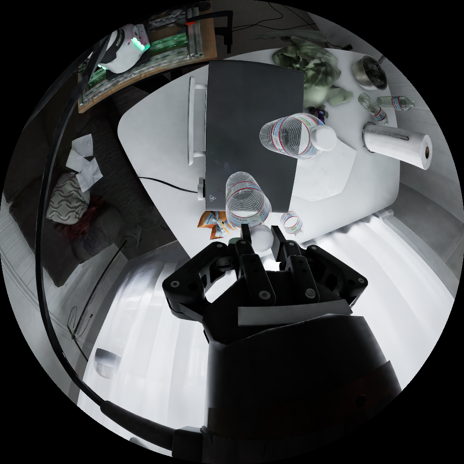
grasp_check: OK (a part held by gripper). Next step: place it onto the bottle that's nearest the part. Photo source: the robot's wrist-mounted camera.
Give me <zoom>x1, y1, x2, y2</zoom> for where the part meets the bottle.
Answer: <zoom>190, 180, 290, 280</zoom>
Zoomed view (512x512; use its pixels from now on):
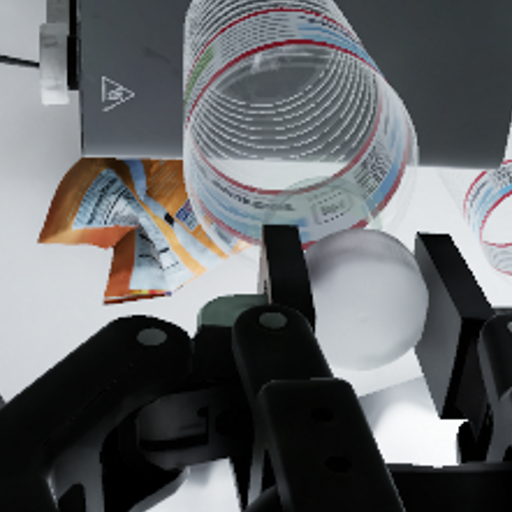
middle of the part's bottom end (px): (355,288)
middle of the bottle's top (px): (321,234)
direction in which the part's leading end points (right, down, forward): [0.00, -0.47, 0.88]
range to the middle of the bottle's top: 18.6 cm
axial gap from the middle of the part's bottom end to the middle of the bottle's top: 23.3 mm
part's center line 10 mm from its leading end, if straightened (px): (363,317)
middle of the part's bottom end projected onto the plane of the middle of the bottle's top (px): (337,231)
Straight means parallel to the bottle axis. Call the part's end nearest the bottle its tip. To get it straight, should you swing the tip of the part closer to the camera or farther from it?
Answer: closer
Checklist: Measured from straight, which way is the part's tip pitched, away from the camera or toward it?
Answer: The tip is pitched 5° away from the camera.
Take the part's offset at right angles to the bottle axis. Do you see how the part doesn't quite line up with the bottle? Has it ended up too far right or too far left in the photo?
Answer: It's ended up too far right.
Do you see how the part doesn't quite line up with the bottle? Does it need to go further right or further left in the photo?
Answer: It needs to go further left.
